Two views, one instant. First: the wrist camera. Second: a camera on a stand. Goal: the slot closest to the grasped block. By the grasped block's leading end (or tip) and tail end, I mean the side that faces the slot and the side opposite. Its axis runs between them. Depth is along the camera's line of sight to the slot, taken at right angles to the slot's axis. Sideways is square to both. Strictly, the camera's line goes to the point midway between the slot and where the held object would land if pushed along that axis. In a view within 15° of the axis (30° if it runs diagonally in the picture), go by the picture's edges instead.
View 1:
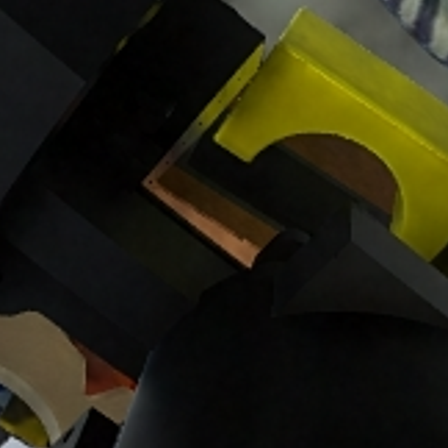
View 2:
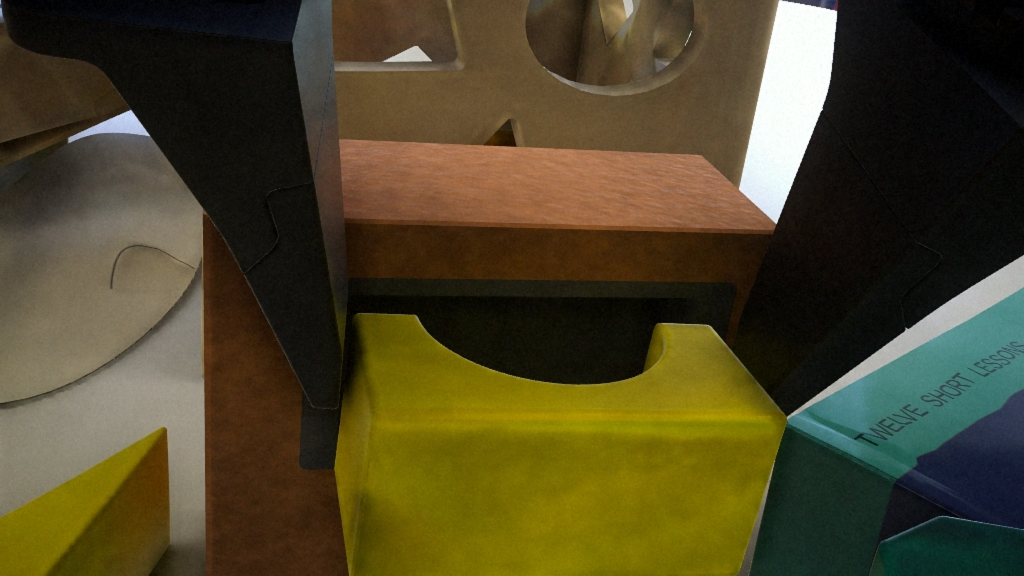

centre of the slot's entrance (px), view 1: (301, 198)
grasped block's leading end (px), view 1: (327, 180)
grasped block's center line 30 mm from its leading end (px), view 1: (396, 94)
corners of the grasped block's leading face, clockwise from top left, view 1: (242, 91), (423, 212), (418, 276), (211, 141)
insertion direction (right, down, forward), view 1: [-0.57, 0.69, 0.44]
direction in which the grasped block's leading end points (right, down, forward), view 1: [-0.55, 0.70, 0.45]
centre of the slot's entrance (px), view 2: (519, 375)
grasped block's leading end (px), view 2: (524, 394)
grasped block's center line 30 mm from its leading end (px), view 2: (574, 502)
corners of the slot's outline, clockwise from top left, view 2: (344, 294), (701, 298), (671, 446), (336, 454)
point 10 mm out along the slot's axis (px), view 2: (532, 405)
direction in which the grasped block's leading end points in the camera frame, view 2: [-0.23, -0.43, 0.88]
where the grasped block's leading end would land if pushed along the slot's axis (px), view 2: (512, 364)
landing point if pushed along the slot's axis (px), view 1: (305, 206)
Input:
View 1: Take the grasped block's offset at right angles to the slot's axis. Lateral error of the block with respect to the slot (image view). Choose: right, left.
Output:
Right
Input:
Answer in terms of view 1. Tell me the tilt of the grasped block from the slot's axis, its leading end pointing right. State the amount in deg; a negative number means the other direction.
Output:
+1
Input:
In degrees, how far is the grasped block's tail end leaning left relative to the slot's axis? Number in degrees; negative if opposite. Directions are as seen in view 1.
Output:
+1
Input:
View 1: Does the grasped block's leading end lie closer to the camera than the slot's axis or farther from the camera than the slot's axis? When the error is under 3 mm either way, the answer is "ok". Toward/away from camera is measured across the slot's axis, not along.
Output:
ok
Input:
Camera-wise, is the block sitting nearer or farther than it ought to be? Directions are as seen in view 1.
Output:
nearer
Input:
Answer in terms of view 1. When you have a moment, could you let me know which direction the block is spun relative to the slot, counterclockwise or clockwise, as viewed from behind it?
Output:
Clockwise
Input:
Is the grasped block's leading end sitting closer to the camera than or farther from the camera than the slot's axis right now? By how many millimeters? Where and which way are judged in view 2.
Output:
closer, 2.7 mm
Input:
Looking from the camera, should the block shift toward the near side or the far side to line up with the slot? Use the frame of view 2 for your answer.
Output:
Far side
